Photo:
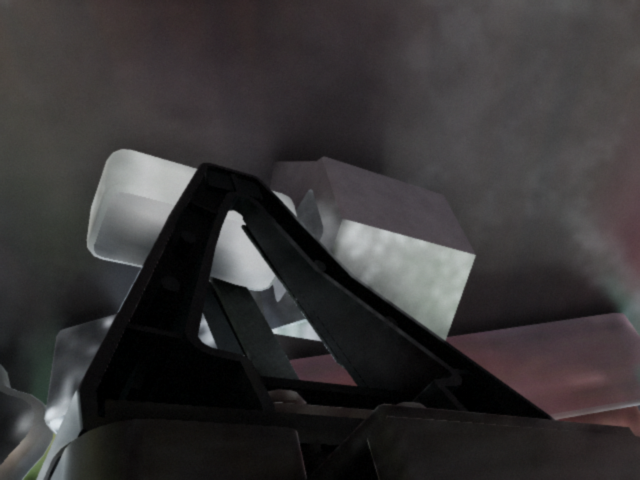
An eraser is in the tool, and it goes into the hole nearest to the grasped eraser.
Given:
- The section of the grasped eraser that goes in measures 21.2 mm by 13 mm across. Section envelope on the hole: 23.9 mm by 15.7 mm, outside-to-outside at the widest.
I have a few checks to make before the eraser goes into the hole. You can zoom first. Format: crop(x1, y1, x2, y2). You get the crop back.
crop(50, 60, 430, 440)
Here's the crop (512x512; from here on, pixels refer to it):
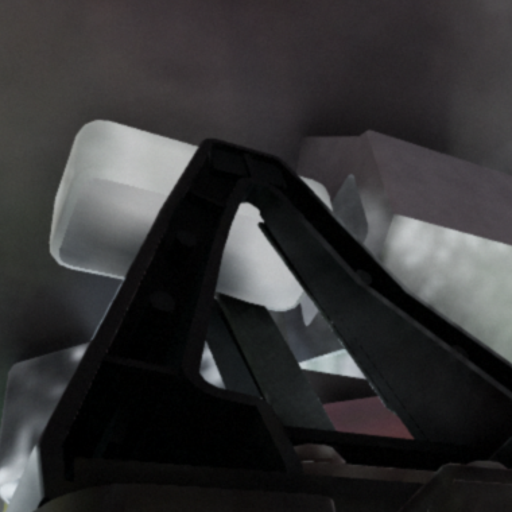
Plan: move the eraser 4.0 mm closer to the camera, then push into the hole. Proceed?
Yes. It's already straight, so go ahead.
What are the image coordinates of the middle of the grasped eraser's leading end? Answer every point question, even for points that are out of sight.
(315, 251)
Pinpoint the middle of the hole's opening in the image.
(328, 250)
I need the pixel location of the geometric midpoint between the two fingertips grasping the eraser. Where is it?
(224, 214)
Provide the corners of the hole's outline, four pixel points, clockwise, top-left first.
(351, 169), (370, 232), (305, 330), (293, 265)
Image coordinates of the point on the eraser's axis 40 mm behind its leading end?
(79, 194)
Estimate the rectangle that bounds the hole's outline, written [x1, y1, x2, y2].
[293, 169, 370, 330]
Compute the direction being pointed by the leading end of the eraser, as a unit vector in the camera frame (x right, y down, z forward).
[0.87, 0.22, 0.45]
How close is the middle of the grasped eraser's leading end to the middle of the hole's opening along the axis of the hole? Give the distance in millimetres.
0.6 mm
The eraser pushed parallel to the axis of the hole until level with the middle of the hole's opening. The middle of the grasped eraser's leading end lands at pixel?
(318, 252)
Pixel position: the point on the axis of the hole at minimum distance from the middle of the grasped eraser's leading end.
(325, 249)
